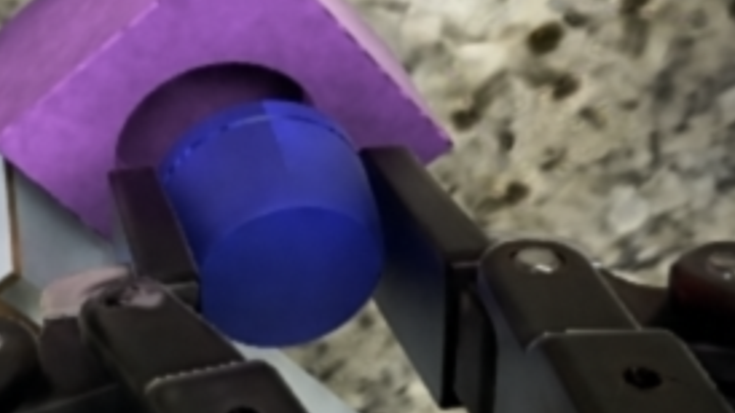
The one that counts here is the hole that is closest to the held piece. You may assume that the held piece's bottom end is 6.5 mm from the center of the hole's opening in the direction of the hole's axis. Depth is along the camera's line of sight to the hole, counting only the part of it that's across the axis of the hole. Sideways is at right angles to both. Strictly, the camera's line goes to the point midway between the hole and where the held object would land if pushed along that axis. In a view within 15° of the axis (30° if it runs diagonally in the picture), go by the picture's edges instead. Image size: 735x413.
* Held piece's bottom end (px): [253, 185]
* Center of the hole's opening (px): [219, 153]
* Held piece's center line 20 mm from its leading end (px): [286, 272]
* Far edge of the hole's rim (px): [247, 230]
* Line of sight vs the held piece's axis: 38.9°
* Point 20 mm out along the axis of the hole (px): [247, 234]
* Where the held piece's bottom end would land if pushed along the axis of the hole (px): [244, 161]
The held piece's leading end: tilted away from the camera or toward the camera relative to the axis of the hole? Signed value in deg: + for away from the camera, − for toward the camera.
-0.5
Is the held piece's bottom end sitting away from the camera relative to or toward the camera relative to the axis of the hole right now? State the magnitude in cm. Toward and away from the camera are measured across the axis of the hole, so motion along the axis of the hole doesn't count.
Away, 0.30 cm
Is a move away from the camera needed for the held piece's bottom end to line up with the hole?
No
